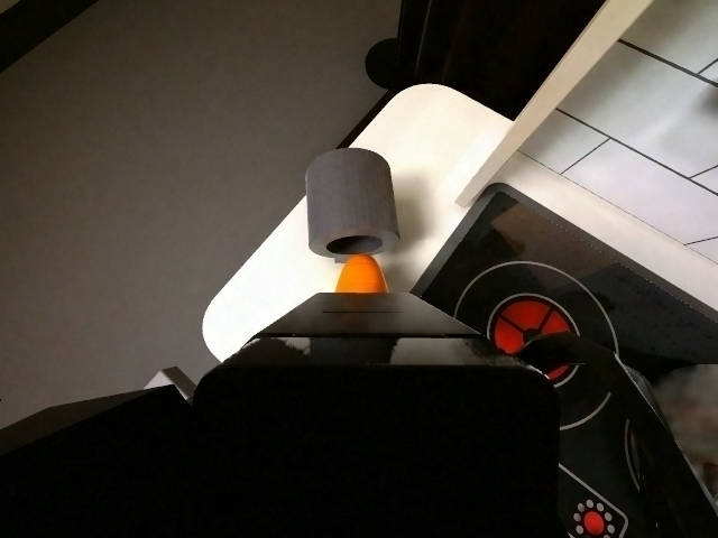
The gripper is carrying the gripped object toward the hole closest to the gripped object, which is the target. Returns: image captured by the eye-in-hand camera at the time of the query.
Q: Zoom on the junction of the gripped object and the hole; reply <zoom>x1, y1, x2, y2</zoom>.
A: <zoom>290, 170, 430, 310</zoom>
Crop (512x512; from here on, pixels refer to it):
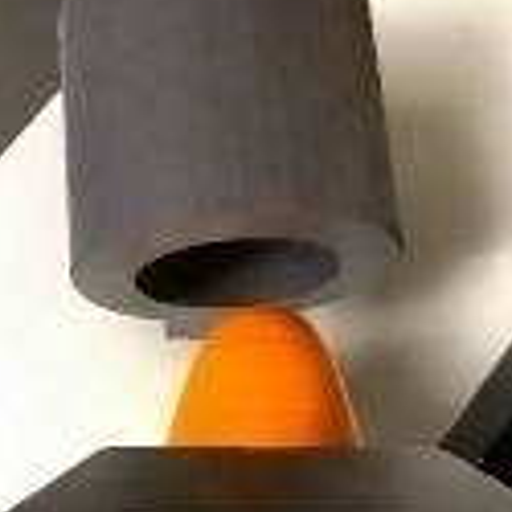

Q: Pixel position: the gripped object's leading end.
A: [264, 308]

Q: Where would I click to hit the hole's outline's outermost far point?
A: [242, 306]

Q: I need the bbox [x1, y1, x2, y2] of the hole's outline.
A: [134, 238, 341, 307]

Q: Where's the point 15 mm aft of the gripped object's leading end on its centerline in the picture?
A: [263, 401]

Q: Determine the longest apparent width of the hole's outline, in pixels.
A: 209 px

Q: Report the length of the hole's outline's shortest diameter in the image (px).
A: 67 px

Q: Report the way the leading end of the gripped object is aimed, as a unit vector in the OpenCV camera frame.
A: [0.01, -0.98, 0.22]

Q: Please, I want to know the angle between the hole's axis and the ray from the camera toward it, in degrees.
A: 72°

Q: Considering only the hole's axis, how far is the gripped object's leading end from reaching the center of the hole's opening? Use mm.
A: 4.9 mm

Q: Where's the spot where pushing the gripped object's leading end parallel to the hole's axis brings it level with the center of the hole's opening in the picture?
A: [261, 278]

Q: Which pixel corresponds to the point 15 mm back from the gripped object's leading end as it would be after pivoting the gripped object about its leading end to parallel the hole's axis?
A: [274, 401]

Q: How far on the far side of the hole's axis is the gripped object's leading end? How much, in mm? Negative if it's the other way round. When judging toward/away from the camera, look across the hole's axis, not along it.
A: 1.9

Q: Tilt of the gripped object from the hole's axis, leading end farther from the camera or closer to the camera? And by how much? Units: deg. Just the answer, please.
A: 0°

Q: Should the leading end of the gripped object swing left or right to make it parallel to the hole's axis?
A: left

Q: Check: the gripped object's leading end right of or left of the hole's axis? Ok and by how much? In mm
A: right, 3.6 mm

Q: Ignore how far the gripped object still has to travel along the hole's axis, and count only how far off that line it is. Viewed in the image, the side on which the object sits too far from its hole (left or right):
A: Right
